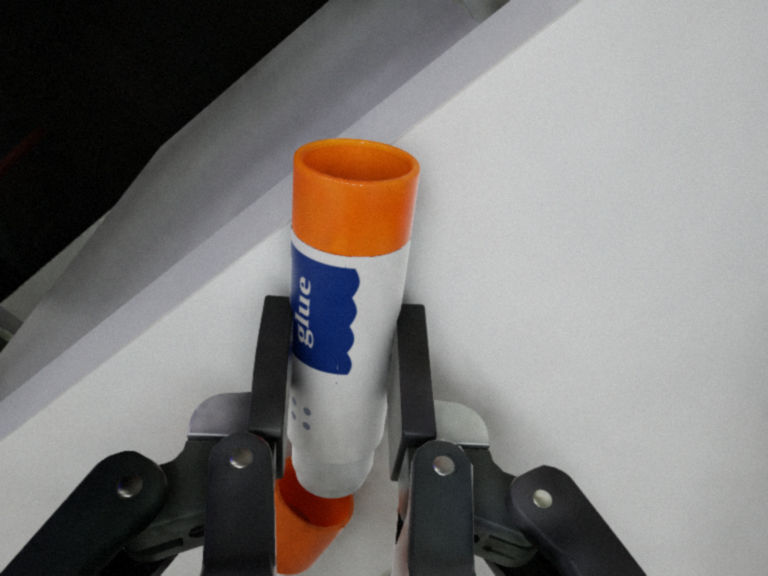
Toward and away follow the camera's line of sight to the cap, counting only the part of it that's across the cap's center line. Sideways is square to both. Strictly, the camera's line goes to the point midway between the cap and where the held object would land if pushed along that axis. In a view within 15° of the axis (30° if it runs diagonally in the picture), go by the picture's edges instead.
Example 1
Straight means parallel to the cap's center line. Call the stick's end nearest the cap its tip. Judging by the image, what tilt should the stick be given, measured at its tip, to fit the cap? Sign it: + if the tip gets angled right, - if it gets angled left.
-22°
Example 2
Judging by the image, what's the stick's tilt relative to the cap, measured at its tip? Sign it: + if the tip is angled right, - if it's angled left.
22°
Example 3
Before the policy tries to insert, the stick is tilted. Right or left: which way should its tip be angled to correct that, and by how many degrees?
Left, 22 degrees
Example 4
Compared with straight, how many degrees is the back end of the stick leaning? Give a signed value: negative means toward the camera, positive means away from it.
-12°
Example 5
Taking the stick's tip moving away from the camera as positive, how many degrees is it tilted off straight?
12°
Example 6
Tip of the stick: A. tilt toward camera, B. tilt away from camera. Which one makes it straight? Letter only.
A
